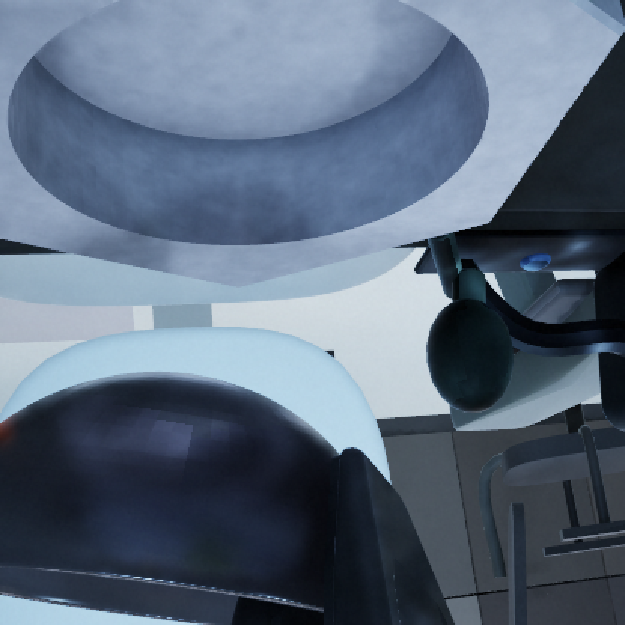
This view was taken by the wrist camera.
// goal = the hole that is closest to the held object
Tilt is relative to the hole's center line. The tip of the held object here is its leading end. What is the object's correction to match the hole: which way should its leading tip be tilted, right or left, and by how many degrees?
Left, 14 degrees

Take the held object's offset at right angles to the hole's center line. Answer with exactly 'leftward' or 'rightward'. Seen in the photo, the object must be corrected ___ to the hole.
rightward

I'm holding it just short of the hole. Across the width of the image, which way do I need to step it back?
To the right.

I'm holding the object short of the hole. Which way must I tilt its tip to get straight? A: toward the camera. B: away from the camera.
A

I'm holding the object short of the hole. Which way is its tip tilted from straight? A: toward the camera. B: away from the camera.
B

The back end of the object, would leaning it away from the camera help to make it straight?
Yes

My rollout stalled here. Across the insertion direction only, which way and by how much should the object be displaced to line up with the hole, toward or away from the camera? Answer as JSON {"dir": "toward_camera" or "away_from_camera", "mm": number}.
{"dir": "toward_camera", "mm": 22.4}

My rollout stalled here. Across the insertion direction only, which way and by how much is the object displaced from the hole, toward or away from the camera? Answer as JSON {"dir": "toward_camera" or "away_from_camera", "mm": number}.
{"dir": "away_from_camera", "mm": 22.4}

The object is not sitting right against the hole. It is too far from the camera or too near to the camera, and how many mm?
Too far from the camera, by 22.4 mm.
